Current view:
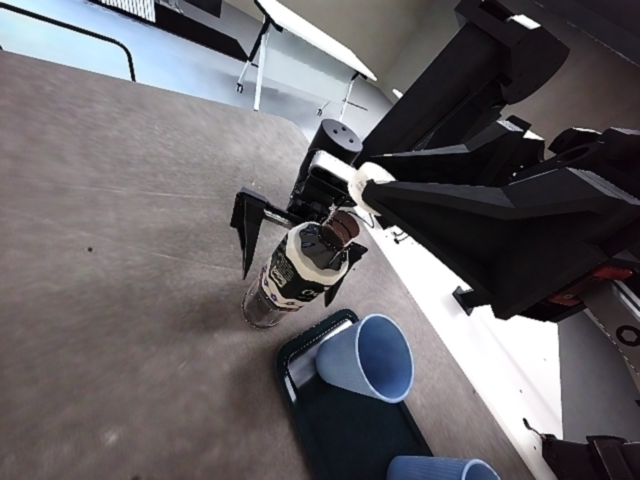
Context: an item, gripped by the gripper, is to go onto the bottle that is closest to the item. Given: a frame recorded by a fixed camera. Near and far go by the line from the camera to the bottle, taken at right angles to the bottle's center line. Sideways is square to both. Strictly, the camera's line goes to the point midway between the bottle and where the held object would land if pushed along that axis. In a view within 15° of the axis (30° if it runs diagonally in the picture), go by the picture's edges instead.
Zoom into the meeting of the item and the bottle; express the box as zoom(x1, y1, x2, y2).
zoom(300, 150, 400, 250)
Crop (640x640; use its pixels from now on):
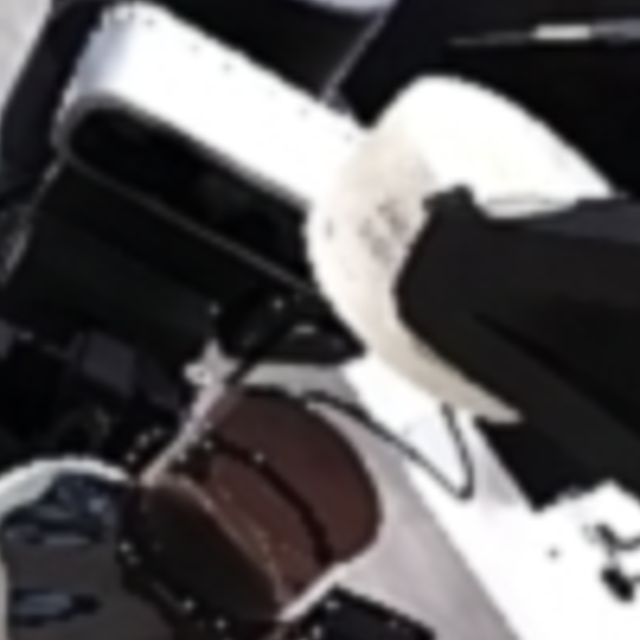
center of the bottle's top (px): (296, 469)
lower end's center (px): (429, 302)
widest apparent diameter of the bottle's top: 219 px
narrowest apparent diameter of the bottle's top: 129 px
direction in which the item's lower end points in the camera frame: [-0.48, 0.54, 0.69]
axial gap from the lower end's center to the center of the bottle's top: 25 mm
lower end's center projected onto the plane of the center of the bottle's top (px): (284, 451)
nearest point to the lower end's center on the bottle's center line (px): (443, 322)
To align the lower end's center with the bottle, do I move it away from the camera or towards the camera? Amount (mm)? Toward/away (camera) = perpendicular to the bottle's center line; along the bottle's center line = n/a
1 mm towards
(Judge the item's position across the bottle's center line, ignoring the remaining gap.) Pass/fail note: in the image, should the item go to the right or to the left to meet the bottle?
To the right
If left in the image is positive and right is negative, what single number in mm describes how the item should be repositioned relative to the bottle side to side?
-2 mm
